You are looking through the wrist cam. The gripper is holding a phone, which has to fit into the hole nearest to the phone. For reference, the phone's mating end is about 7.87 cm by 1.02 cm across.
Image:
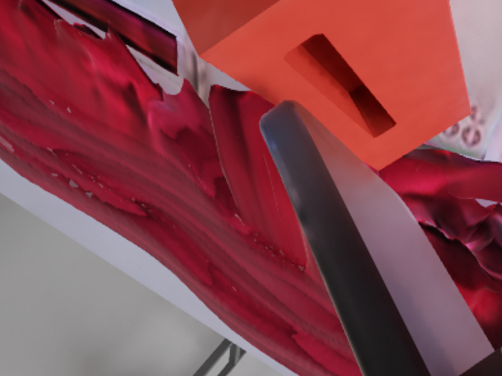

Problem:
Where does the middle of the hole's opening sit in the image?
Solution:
x=354, y=99

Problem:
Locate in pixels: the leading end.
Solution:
x=343, y=162

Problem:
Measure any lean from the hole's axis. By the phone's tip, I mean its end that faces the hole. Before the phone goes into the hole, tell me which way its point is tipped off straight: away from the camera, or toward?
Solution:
Away

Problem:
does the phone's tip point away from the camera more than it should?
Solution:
yes

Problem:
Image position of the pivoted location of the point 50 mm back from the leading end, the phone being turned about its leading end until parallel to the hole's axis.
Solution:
x=419, y=304

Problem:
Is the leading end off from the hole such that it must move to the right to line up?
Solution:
yes

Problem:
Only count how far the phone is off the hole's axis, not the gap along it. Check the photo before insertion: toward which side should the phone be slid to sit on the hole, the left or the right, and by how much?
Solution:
The right, 13 mm

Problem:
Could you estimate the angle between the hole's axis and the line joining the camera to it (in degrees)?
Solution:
64°

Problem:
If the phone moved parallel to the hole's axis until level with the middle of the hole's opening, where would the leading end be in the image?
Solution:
x=318, y=115

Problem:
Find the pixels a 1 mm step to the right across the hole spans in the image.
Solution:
3.0
